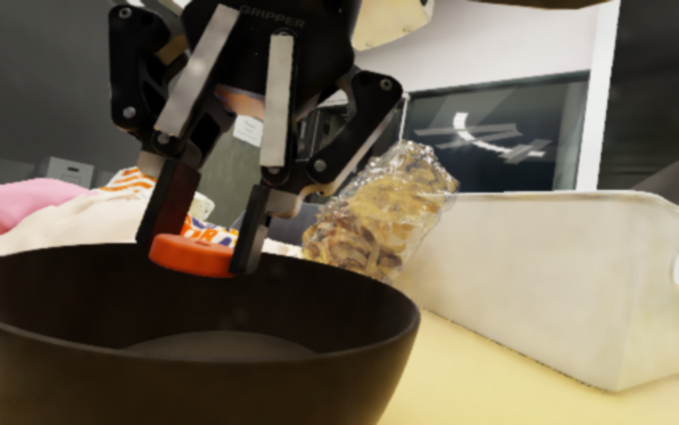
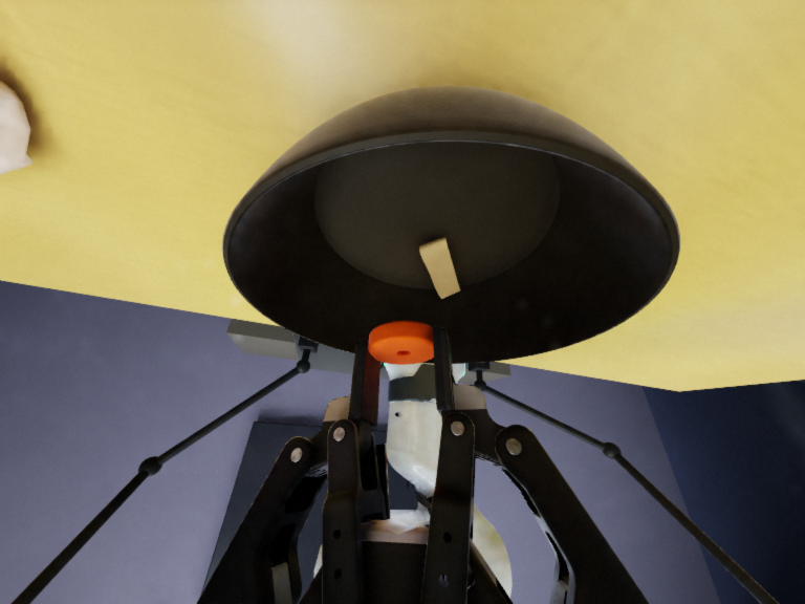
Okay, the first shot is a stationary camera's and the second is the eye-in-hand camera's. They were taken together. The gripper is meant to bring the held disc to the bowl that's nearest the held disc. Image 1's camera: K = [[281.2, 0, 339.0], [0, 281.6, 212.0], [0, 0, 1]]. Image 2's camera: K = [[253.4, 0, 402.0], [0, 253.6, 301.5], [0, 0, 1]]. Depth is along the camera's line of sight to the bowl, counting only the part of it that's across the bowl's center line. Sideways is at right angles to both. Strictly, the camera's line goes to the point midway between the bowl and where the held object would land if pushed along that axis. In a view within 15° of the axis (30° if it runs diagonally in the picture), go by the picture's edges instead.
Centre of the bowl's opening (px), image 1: (242, 272)
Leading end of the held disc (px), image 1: (196, 266)
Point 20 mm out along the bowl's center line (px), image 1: (249, 231)
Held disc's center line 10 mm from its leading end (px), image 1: (203, 244)
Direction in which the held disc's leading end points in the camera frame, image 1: [-0.26, 0.96, -0.11]
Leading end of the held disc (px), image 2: (403, 335)
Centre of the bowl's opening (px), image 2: (428, 319)
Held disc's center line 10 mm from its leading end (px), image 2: (403, 353)
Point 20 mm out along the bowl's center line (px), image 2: (427, 360)
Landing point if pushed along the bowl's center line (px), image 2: (403, 331)
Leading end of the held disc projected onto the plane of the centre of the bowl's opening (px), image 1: (195, 272)
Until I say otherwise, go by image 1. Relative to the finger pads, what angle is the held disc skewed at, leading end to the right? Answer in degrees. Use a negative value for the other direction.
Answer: 0
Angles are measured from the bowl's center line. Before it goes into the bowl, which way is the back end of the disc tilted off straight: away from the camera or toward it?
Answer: The back end is tilted 2° away from the camera.
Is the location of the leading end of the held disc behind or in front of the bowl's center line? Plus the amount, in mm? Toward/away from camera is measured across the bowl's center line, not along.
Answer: 8 mm in front
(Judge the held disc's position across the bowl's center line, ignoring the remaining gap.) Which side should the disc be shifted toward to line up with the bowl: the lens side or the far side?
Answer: the far side
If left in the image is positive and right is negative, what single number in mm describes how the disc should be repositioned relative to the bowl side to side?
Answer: -20 mm
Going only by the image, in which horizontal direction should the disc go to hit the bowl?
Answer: Rightward
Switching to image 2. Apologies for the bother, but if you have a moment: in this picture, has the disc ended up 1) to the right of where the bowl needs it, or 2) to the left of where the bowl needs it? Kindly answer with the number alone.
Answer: 2
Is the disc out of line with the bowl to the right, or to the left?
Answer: left
